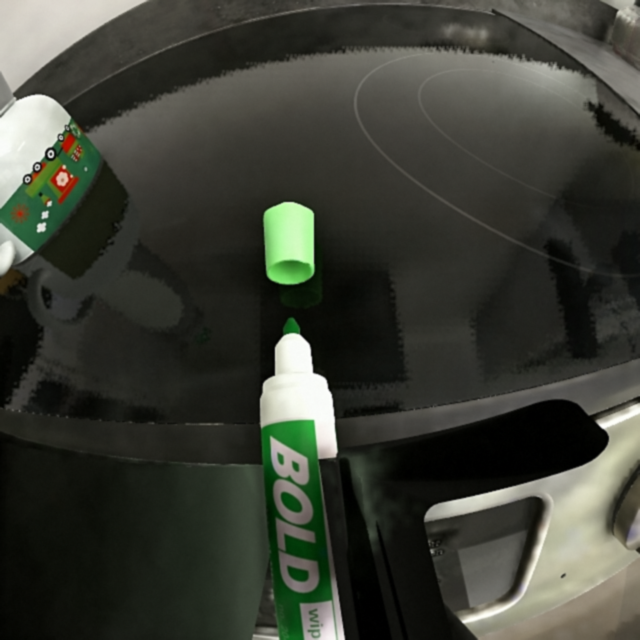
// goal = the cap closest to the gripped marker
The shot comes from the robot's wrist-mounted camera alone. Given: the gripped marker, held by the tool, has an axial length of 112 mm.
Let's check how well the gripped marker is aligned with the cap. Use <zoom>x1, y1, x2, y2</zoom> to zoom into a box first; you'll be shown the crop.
<zoom>180, 130, 440, 390</zoom>
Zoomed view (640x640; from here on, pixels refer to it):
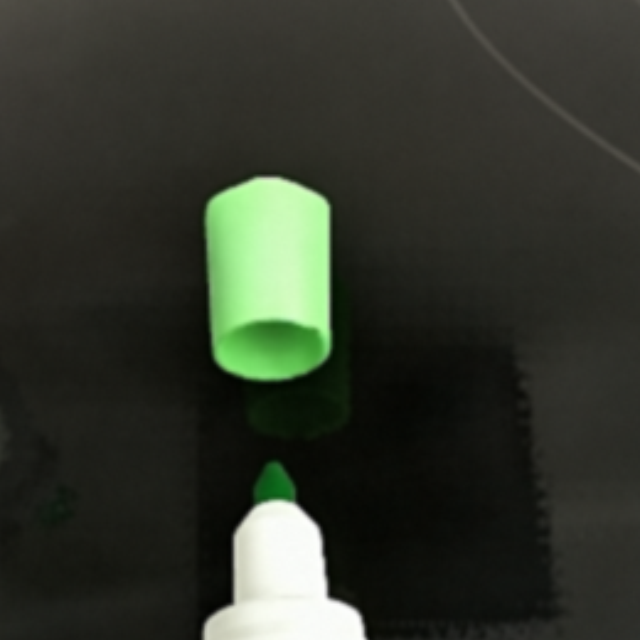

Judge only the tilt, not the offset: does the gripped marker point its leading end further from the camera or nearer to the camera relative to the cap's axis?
Further

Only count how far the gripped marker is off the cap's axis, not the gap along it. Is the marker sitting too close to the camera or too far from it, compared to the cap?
Too close

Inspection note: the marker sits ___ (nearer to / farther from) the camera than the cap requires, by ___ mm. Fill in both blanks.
Nearer to, 7.5 mm
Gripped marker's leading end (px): [273, 465]
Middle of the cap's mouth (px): [271, 351]
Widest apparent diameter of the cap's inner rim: 107 px
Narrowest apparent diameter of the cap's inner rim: 56 px
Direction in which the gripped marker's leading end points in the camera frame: [-0.10, -0.84, 0.53]
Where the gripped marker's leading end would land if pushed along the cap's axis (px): [267, 319]
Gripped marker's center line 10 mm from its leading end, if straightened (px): [277, 550]
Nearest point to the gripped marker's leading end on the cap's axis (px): [277, 489]
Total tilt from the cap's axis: 9 degrees
